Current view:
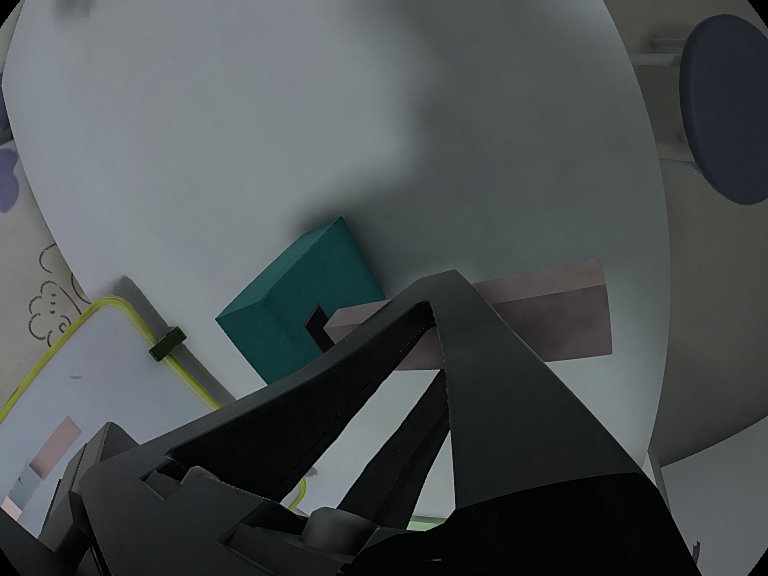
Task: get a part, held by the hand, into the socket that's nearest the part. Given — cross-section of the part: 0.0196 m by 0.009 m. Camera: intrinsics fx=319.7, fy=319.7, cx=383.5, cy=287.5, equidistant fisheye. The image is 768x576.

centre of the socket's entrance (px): (329, 340)
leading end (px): (346, 340)
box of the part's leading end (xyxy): [322, 308, 368, 371]
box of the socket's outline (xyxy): [305, 305, 349, 374]
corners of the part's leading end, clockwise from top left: (337, 308), (368, 351), (356, 371), (322, 328)
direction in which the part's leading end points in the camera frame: [-0.78, 0.17, 0.61]
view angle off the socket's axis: 54°
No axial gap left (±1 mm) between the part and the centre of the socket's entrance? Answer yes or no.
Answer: no
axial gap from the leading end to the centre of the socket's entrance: 12.1 mm
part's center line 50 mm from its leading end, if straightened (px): (502, 300)
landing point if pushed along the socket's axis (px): (318, 347)
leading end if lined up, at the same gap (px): (357, 333)
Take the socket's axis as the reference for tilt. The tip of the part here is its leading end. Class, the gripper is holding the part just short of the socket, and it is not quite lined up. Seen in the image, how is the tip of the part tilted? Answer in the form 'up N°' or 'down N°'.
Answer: up 6°
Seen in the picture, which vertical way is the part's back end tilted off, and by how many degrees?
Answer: Down, 6°
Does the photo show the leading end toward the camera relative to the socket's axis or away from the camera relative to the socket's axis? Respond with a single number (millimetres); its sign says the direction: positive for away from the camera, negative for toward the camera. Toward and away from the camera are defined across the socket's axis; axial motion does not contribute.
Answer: -7.3
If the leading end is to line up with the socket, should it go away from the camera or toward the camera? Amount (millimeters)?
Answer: away, 7.3 mm
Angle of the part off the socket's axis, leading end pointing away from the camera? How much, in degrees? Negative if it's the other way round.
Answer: 13
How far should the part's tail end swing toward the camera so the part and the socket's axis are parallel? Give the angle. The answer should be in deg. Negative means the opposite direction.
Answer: -13
